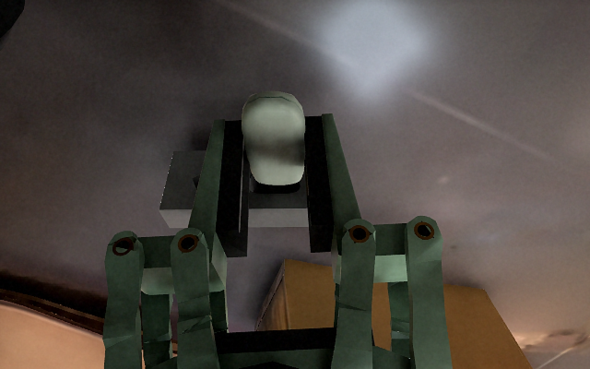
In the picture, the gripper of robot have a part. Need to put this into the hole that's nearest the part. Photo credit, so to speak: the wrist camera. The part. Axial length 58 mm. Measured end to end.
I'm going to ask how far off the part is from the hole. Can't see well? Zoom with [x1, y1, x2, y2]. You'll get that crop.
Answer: [210, 30, 390, 210]
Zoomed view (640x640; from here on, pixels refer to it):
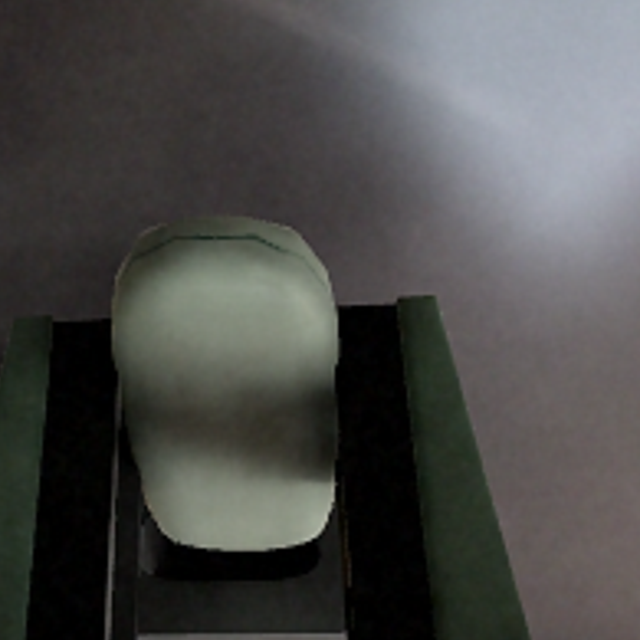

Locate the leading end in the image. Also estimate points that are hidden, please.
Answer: (245, 538)

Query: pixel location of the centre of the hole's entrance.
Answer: (230, 542)

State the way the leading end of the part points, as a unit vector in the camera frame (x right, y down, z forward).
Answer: [0.01, 0.51, 0.86]

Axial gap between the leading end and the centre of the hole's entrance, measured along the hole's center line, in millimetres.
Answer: 6.6 mm

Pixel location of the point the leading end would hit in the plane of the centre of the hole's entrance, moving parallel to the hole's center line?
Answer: (248, 565)

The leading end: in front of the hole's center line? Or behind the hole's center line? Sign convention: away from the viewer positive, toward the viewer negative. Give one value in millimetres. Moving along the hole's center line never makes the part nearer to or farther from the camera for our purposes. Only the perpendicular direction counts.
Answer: -4.3

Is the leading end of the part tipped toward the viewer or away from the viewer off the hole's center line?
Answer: Away

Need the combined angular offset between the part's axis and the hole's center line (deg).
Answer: 4 degrees
